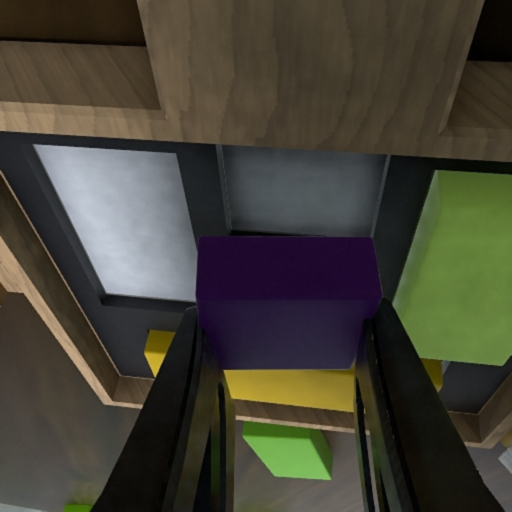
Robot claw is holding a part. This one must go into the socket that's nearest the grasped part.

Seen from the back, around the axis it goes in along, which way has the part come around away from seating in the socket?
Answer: Clockwise

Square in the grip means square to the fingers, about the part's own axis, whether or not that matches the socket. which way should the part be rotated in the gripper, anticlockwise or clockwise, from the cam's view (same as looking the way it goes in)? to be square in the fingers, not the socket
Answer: anticlockwise

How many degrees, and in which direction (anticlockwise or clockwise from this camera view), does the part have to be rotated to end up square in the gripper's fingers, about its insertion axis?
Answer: 8°, anticlockwise

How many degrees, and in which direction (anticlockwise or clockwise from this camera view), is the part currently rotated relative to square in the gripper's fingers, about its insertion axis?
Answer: 8°, clockwise

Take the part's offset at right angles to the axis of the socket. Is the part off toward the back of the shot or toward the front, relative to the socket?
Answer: Toward the back

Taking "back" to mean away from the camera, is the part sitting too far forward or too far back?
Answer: too far back

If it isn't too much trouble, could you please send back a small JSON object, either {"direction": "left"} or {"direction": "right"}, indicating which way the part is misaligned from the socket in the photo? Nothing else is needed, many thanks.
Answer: {"direction": "left"}

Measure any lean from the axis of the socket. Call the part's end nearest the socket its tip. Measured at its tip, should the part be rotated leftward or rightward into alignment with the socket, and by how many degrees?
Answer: Rightward, 8°

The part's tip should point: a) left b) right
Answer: b
